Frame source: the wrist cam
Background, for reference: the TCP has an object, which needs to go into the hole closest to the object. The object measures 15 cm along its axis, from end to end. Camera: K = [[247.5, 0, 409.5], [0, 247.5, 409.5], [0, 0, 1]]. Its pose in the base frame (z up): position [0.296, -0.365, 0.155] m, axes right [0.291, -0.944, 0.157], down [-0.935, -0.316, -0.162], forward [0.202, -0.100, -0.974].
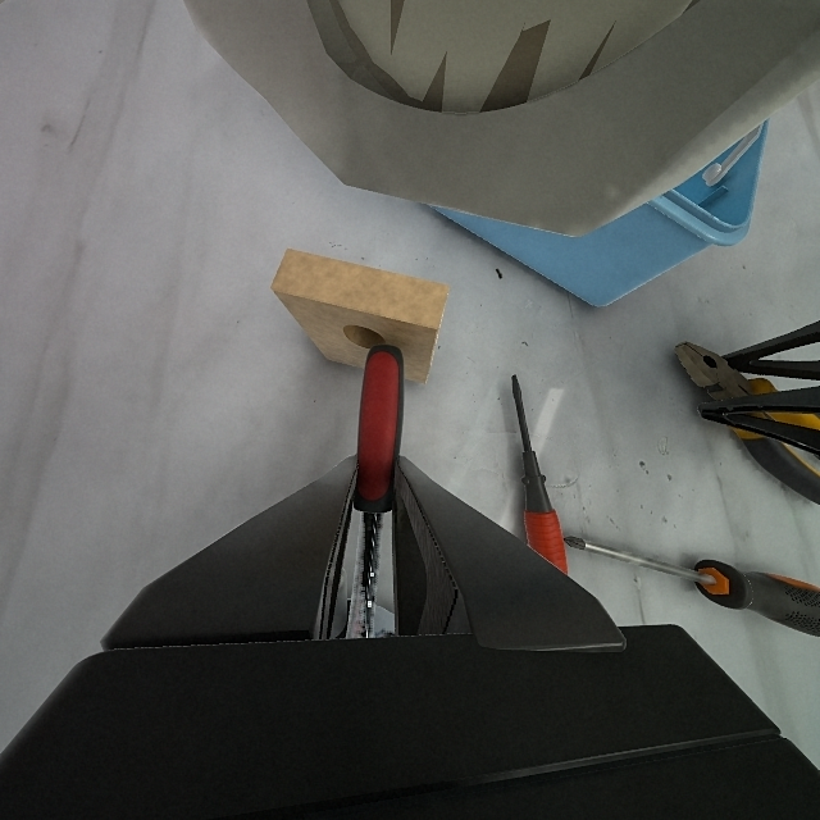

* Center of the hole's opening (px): [365, 338]
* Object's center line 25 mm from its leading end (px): [381, 402]
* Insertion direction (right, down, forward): [0.25, -0.95, 0.20]
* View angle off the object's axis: 66 deg
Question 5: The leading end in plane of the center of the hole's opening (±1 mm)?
Yes
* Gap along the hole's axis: 0.9 mm
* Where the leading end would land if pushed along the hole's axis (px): [387, 344]
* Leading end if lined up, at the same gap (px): [364, 340]
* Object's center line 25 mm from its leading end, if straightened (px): [370, 400]
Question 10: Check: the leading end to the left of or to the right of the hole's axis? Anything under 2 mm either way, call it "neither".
Right
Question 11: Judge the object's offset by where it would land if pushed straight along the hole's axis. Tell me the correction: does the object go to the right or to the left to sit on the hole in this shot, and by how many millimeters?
To the left, 9.9 millimeters
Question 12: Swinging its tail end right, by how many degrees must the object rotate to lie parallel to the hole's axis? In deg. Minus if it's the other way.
-10
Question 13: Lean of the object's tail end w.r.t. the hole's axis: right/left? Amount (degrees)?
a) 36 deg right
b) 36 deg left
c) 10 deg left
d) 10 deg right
d
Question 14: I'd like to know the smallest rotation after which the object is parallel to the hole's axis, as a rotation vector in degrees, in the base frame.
[0, 0, -10]
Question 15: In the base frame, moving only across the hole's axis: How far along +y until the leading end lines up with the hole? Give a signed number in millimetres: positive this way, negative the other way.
10.0
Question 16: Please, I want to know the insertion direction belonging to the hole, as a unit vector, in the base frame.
[1.00, 0.04, 0.00]
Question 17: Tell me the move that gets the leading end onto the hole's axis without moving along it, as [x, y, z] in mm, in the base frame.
[-0.4, 10.0, -0.6]
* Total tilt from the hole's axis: 10 deg
